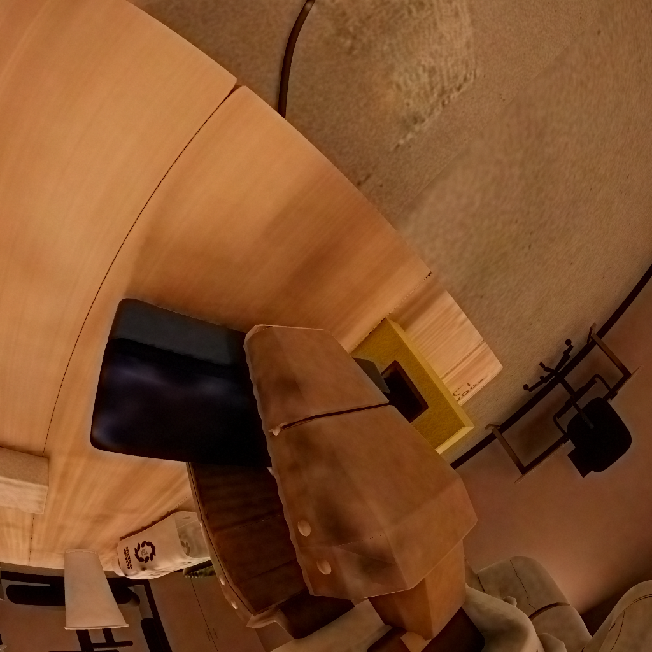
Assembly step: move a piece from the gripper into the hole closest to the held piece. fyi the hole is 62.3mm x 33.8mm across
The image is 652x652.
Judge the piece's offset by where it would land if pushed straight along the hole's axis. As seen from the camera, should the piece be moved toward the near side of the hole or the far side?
far

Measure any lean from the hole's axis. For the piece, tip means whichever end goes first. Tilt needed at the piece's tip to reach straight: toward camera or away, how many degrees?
Away, 12°

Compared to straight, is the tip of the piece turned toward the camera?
Yes
